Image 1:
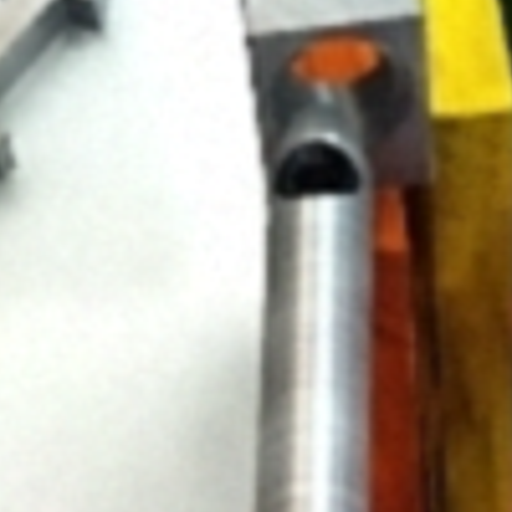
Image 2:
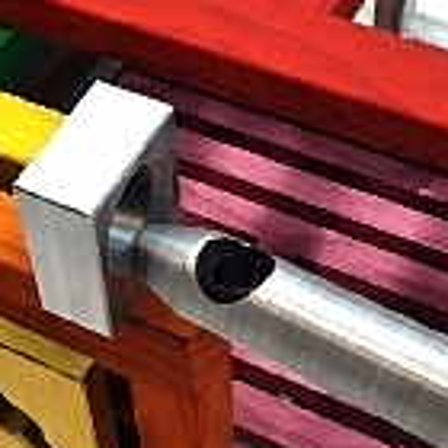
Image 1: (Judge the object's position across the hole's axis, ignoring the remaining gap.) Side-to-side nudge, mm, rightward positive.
1.9 mm
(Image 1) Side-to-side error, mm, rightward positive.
-1.9 mm
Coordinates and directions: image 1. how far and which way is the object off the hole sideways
1.9 mm left
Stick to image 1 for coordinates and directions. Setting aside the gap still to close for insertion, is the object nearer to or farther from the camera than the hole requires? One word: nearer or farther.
farther
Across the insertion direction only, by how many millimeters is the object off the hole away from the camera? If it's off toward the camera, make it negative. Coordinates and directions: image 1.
+1.5 mm
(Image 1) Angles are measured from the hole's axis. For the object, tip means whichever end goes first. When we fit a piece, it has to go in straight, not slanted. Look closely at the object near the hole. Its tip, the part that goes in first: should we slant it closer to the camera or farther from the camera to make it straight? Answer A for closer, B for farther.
A
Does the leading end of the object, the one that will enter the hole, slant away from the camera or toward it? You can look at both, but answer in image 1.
away
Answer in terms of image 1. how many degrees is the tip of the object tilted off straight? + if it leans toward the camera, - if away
-3°
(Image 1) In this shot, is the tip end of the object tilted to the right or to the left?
It's tilted to the right.
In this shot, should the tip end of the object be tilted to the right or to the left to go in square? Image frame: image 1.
It should be tilted to the left.
